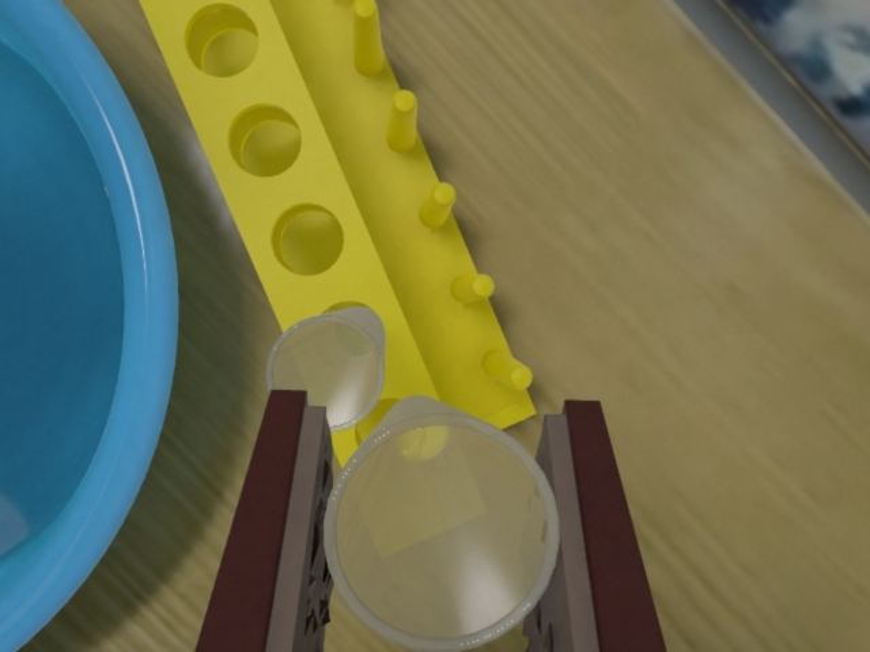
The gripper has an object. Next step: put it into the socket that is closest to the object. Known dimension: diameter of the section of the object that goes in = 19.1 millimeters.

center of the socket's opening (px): (390, 434)
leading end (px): (418, 427)
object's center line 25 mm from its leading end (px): (418, 431)
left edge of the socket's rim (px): (354, 434)
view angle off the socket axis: 8°
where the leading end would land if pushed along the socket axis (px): (417, 426)

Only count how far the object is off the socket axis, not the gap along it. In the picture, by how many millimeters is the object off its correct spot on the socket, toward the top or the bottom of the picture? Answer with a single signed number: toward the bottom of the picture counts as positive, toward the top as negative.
-2.3 mm

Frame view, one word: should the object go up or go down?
down

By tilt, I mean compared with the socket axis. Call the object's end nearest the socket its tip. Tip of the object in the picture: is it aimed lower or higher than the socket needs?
lower

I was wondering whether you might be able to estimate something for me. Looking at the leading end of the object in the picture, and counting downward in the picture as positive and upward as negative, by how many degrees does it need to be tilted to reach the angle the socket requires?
-5°

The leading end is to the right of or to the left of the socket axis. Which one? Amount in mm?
8.1 mm right

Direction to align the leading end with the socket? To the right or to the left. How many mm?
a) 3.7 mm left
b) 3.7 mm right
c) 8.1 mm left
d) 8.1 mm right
c

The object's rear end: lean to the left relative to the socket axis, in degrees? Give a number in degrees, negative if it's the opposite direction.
1

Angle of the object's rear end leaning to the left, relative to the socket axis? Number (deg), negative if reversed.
1
